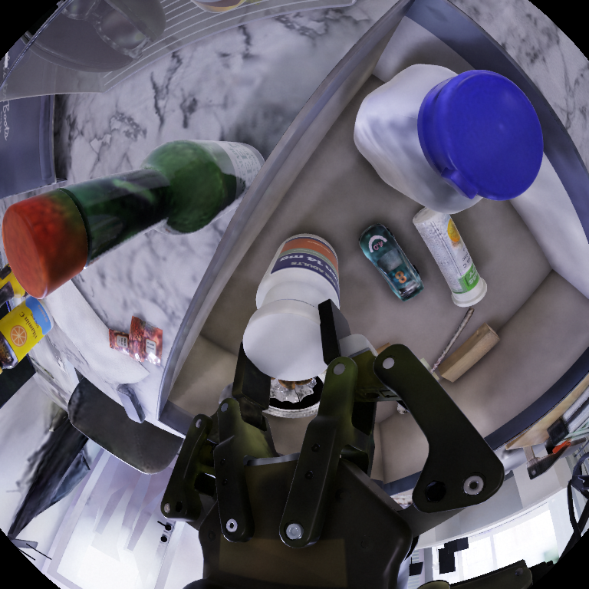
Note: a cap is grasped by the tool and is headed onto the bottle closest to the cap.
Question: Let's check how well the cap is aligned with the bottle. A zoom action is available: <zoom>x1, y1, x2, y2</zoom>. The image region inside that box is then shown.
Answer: <zoom>240, 260, 380, 400</zoom>
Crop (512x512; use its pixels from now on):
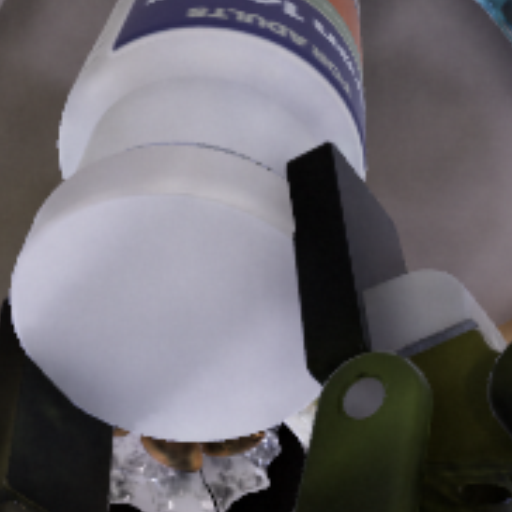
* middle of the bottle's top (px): (188, 261)
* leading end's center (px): (184, 282)
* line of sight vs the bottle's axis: 39°
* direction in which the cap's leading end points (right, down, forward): [0.11, -0.49, 0.86]
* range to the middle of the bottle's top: 13.9 cm
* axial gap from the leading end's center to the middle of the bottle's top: 3 mm
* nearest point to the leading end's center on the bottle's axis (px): (186, 274)
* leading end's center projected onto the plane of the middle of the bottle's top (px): (187, 270)

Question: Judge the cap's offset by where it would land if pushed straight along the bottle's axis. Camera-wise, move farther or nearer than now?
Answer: Nearer

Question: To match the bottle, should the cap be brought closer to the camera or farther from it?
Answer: Closer

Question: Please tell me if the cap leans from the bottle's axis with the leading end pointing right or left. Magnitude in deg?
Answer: 0°

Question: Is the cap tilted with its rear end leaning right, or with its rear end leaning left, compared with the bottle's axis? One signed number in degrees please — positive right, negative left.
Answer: 0
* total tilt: 1°
